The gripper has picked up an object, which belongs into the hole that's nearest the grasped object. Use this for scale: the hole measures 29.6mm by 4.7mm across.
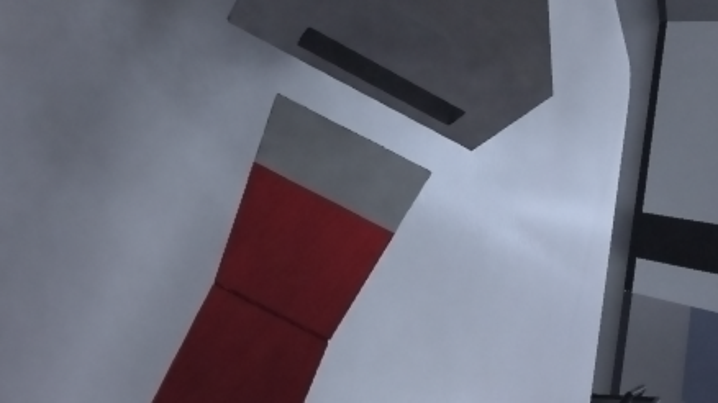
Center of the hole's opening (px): [382, 78]
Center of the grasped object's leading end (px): [352, 134]
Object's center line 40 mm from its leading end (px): [237, 383]
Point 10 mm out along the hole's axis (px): [372, 126]
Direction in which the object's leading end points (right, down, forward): [0.42, -0.81, 0.41]
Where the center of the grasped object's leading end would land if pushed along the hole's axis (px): [360, 101]
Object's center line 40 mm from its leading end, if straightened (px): [290, 396]
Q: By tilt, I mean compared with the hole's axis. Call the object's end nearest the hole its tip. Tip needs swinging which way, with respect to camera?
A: Away from the camera.
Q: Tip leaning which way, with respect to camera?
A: Toward the camera.
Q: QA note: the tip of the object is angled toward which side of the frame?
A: Right
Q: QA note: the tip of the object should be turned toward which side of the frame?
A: Left
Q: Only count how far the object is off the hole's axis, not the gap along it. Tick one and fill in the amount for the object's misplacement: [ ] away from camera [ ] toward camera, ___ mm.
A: Away from camera, 6.5 mm
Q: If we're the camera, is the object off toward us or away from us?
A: away from us
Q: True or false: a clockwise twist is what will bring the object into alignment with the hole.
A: True
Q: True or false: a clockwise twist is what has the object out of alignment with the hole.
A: False
